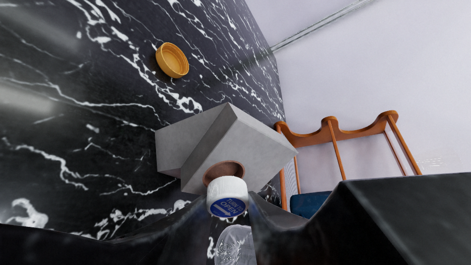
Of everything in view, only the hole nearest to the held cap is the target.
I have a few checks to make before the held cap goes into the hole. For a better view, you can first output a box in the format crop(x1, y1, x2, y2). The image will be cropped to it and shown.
crop(180, 130, 280, 230)
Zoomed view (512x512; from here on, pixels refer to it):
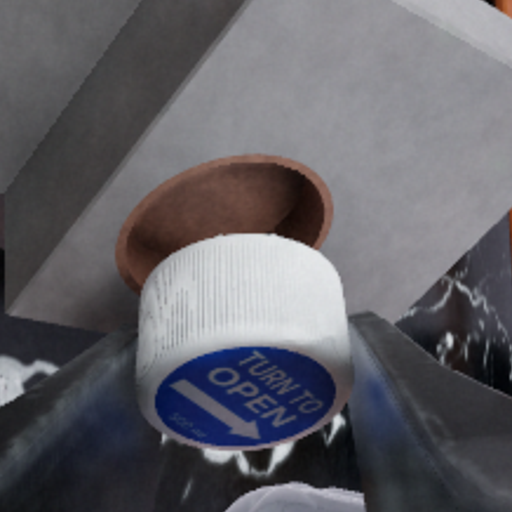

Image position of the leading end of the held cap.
(242, 298)

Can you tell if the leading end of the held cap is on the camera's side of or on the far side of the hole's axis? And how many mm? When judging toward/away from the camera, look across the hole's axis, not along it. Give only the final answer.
far side, 6.2 mm

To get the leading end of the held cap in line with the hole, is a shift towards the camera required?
yes

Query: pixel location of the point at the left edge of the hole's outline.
(128, 269)

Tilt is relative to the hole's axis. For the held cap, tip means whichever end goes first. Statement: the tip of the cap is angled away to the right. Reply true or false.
true

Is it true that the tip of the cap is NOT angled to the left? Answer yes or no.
yes

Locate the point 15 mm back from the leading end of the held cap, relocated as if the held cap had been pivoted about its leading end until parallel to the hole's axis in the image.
(268, 391)

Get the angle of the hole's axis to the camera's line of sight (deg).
51.6°

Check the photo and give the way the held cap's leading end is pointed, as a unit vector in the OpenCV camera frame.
[-0.08, -0.57, 0.82]

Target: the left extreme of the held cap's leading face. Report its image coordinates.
(143, 314)

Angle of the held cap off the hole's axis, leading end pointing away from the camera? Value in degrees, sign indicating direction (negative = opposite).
2.3

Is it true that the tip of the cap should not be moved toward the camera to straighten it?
No

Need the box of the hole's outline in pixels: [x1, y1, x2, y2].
[125, 162, 324, 303]

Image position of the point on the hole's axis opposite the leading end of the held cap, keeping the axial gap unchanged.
(238, 273)

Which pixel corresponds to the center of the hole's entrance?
(228, 236)

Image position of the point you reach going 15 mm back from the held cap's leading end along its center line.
(245, 394)

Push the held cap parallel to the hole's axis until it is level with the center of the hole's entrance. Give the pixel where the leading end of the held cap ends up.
(231, 262)

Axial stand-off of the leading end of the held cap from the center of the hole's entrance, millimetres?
6.9 mm

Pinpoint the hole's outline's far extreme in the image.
(244, 295)

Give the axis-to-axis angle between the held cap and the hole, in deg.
11.9°
